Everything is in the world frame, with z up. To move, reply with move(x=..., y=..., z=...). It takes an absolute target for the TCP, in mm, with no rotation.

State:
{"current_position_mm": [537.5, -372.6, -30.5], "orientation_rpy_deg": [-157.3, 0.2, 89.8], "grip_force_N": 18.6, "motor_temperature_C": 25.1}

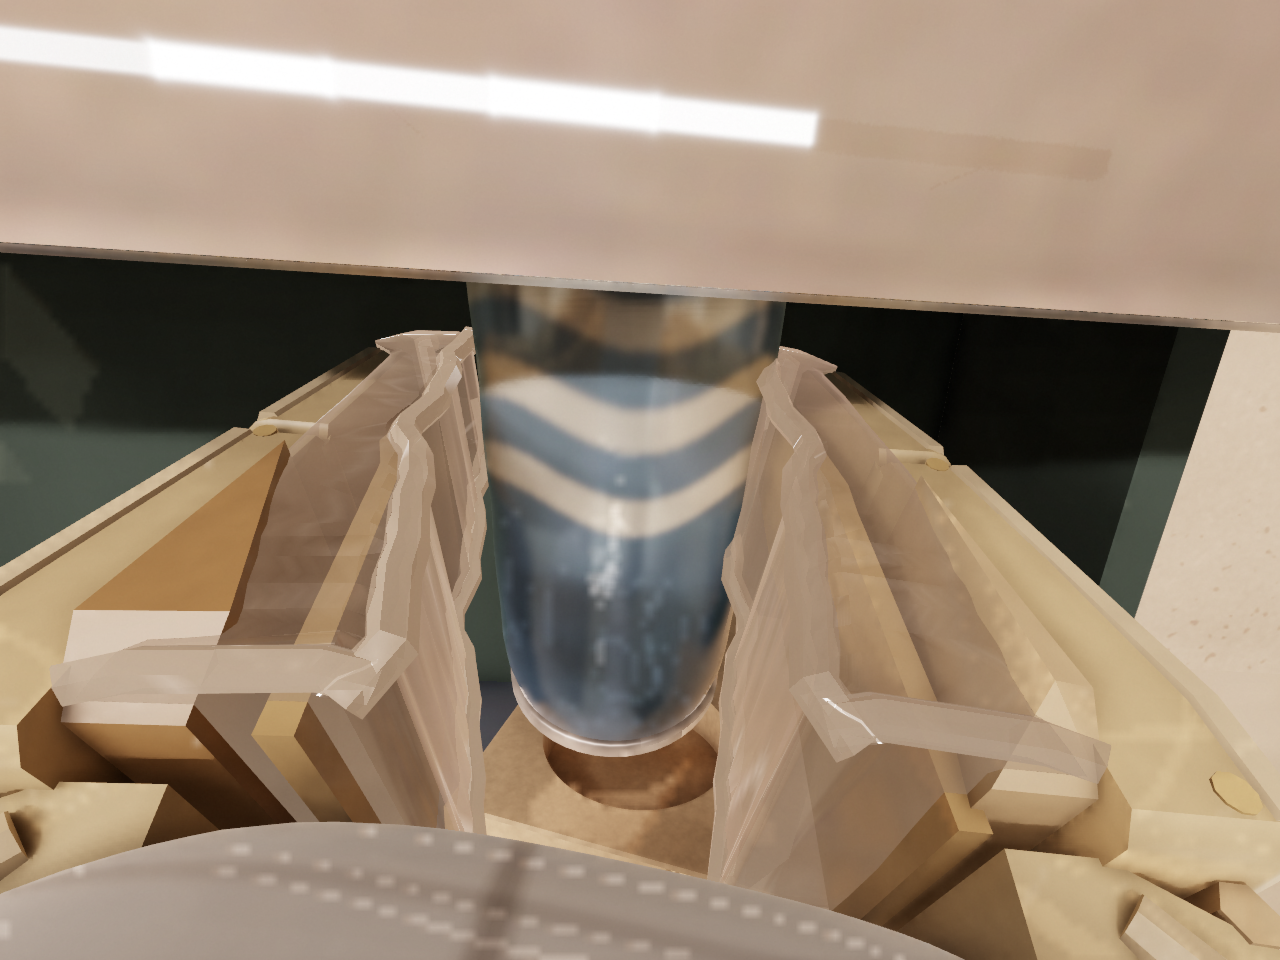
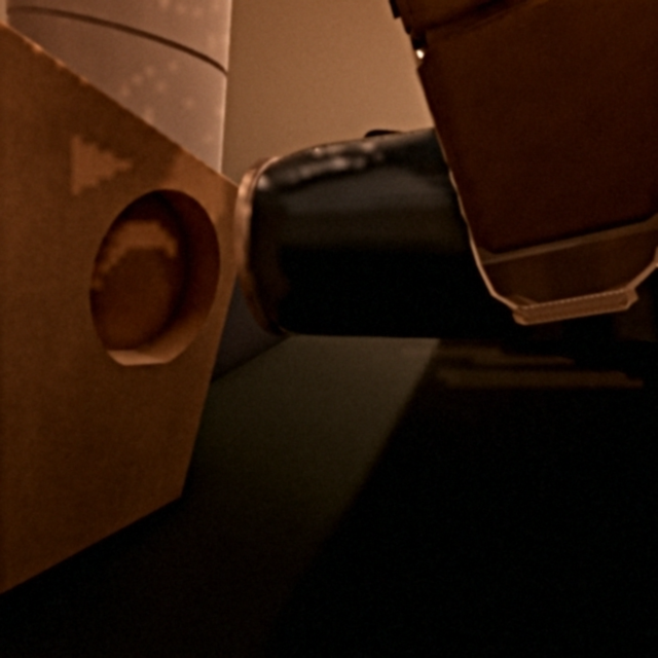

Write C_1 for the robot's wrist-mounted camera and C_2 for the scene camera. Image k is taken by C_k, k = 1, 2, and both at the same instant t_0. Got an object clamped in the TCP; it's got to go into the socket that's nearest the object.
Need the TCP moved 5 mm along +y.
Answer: move(x=537.5, y=-367.6, z=-30.5)
